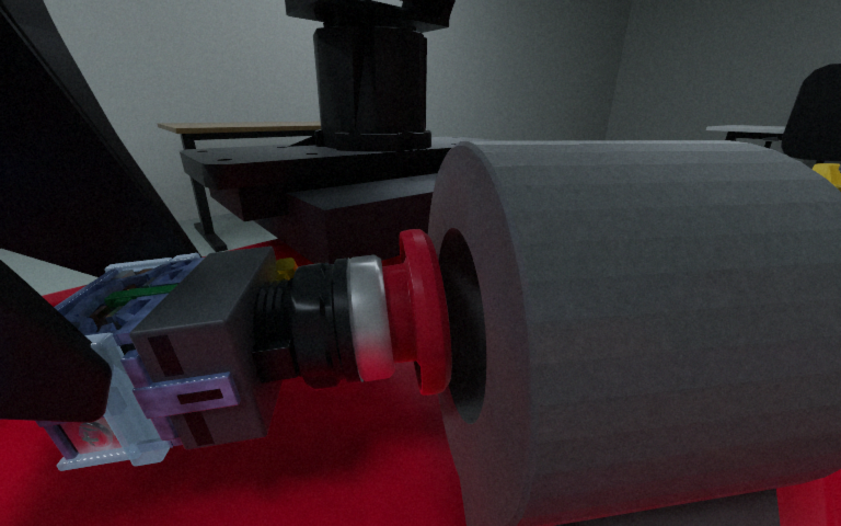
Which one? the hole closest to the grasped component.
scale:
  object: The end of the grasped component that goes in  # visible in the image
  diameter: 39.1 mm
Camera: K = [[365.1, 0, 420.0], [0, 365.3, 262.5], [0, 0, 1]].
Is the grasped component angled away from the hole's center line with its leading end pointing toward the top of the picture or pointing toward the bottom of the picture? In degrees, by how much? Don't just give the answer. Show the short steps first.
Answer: Leading end at (441, 306)
50 mm back along its center line: (229, 335)
If it were straight, that would be at (223, 322)
The difference has a component of 14.1 px toward the bottom of the picture
At about 4.45 px/mm, that's 14.1 / 4.45 = 3.2 mm
Its back end leans asin(3.2 / 50) = 4° that way, so its leading end points toward the top of the picture
=> 4° up
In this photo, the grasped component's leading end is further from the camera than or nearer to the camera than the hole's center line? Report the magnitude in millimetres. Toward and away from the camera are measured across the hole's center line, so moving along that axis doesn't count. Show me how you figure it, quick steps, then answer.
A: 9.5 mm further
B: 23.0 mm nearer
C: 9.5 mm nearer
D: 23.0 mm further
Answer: Leading end at (441, 306), hole at (455, 322)
Gap along the axis ≈ 0.9 mm
Pushed straight in, it lands at (445, 306)
Its miss has a component of 8.9 px further from the camera
Scale that way ≈ 0.94 px/mm
Offset = 8.9 / 0.94 = 9.5 mm
=> A
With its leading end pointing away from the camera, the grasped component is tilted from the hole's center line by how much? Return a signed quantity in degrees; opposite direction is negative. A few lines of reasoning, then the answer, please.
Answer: If it were straight, the grasped component would be seen about 79° from end-on
It's seen about 82° from end-on
Its back end leans 82 - 79 = 3° further from the camera, so its leading end points nearer to the camera
=> -3
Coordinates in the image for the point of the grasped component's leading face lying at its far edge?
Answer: (433, 308)
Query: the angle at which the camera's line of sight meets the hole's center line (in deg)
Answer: 77
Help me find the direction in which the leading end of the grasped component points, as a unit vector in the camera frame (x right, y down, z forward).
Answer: [0.99, -0.12, 0.10]
